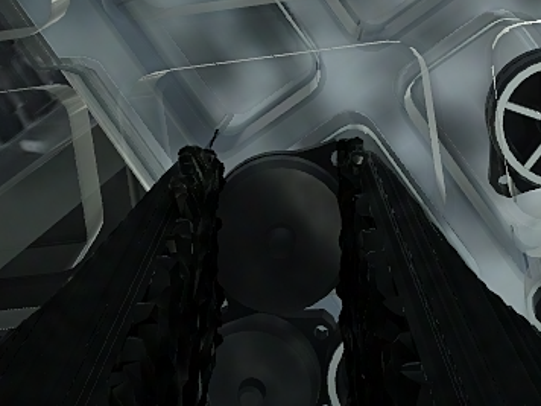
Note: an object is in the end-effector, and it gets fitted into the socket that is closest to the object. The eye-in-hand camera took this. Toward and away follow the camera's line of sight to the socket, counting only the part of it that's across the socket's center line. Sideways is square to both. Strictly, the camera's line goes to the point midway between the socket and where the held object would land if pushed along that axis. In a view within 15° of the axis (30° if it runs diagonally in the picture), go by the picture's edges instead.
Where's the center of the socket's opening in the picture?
(282, 154)
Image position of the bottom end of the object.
(280, 226)
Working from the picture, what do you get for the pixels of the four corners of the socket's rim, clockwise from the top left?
(116, 76), (425, 35), (453, 235), (145, 267)
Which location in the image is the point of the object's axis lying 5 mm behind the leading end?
(280, 235)
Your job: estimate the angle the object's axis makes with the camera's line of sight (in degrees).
13 degrees
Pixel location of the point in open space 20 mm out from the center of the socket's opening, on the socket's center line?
(255, 204)
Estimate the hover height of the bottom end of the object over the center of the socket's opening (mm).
4.9 mm
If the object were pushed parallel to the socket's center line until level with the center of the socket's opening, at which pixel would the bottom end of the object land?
(285, 212)
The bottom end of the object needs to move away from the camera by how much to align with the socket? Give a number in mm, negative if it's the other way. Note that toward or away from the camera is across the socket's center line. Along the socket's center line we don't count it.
-7.0
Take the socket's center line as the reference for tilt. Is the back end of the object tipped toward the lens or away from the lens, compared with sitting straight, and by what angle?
Toward the lens, 10°
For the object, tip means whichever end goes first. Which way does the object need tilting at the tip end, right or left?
Right
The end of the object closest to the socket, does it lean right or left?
It leans left.
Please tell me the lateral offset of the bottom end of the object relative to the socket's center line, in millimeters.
7.9 mm
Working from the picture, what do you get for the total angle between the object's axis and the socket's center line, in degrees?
11 degrees
